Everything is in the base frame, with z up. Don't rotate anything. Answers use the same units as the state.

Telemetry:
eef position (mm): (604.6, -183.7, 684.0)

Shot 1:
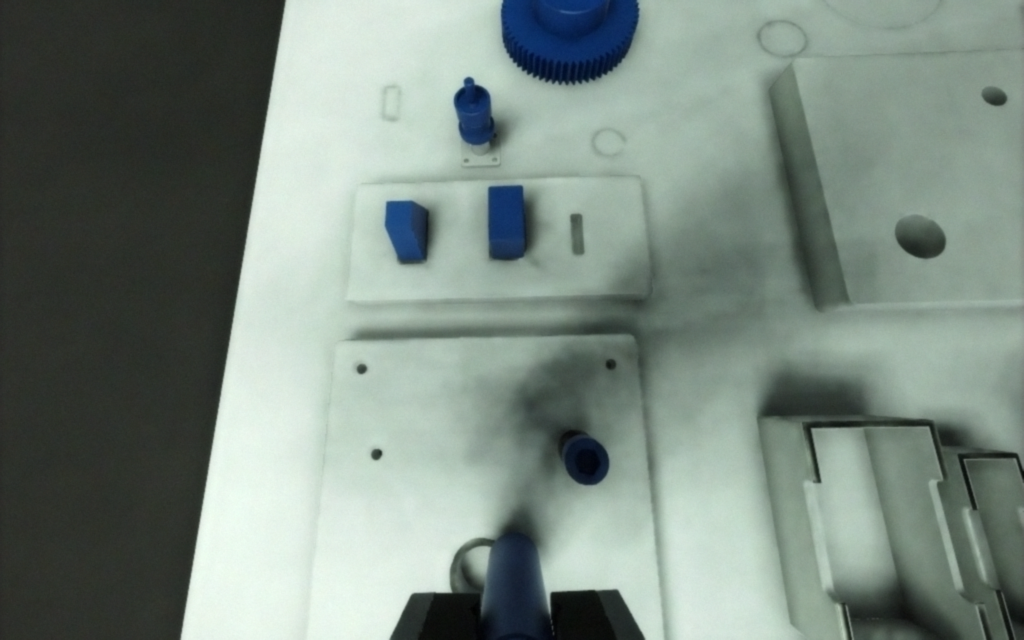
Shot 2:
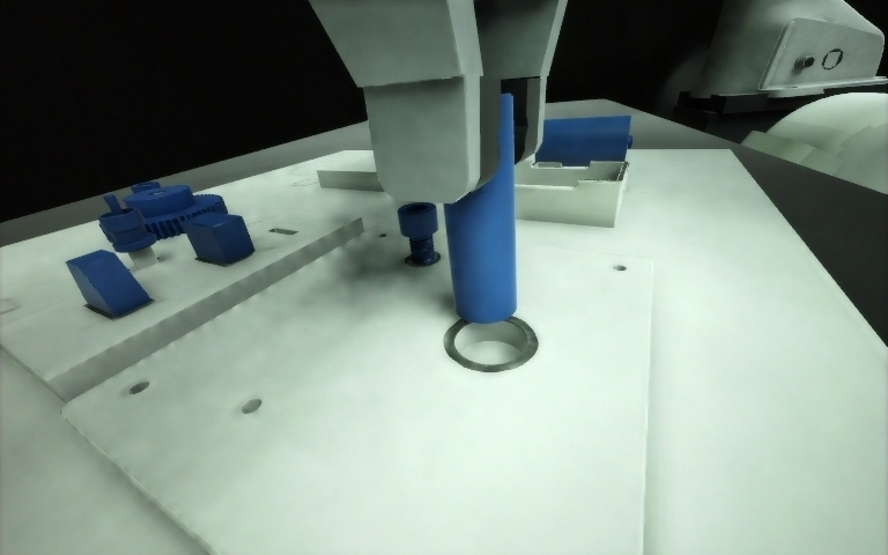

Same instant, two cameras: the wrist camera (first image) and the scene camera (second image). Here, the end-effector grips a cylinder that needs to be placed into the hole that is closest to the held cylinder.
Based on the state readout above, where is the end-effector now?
(604.6, -183.7, 684.0)

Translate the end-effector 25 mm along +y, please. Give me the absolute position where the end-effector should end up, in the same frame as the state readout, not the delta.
(604.6, -158.7, 684.0)
